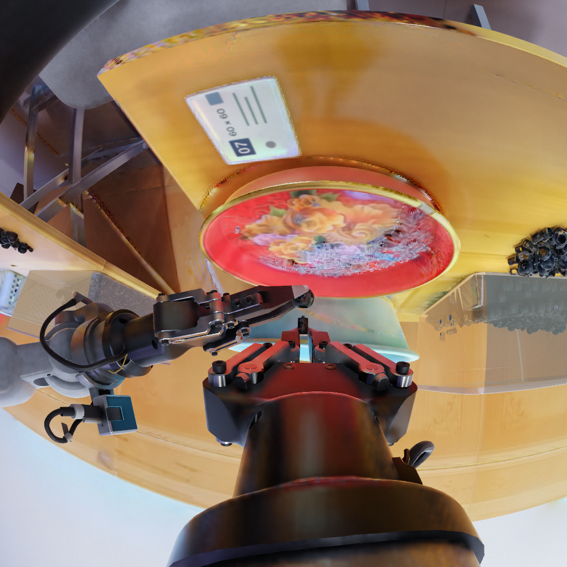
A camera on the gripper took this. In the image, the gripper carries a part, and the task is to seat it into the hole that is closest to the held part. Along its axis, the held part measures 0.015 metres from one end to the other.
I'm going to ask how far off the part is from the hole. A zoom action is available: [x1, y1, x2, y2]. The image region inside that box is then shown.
[250, 270, 350, 370]
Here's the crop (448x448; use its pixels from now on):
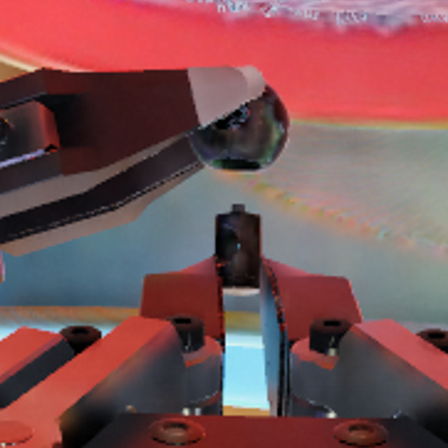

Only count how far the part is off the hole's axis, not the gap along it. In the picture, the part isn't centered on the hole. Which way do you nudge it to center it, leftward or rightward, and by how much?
Leftward, 1.0 mm

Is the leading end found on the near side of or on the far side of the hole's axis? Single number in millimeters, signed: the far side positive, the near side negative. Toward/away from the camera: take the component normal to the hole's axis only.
4.1

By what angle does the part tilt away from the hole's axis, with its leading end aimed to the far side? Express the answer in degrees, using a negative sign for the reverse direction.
0

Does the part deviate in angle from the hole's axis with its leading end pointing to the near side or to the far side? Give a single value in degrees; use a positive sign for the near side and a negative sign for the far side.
0

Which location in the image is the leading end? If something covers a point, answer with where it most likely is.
[238, 205]

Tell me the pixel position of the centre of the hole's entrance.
[235, 164]

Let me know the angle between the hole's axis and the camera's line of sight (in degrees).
77

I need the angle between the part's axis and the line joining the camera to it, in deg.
78

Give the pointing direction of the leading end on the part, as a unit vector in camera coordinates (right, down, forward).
[0.02, -0.95, 0.31]

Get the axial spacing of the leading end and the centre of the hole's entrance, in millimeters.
6.3

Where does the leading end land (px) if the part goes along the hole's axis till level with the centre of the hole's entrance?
[240, 170]

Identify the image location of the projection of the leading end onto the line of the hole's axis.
[233, 200]

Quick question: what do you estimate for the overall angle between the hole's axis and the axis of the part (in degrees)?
4
